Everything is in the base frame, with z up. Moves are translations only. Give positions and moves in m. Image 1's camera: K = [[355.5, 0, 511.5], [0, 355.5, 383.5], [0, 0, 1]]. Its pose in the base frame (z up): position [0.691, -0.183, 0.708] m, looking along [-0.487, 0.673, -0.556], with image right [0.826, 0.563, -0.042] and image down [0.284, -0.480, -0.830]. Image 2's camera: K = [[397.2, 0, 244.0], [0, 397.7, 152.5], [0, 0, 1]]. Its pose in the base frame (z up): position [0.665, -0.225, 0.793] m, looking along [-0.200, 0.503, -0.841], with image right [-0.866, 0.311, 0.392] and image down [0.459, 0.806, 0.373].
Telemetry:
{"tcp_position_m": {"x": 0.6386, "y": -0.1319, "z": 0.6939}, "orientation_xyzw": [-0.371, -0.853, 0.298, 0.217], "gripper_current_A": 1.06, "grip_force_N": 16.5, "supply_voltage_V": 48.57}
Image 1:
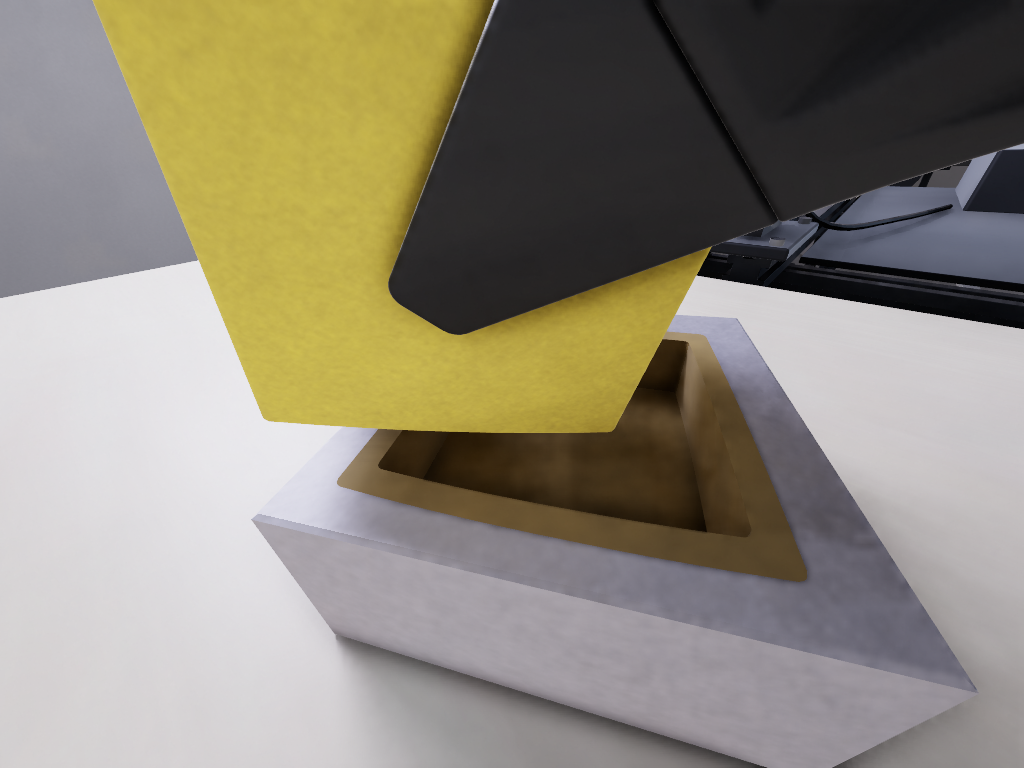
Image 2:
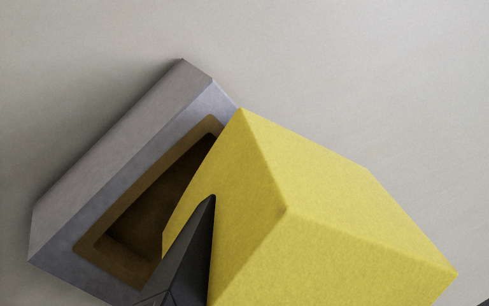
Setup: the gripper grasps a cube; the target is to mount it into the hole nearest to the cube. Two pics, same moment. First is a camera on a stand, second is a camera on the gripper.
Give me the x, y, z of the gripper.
{"x": 0.6386, "y": -0.1319, "z": 0.6939}
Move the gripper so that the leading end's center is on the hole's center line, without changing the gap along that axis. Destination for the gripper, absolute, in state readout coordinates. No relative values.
{"x": 0.6647, "y": -0.1257, "z": 0.6939}
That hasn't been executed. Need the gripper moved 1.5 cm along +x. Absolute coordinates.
{"x": 0.6536, "y": -0.1319, "z": 0.6939}
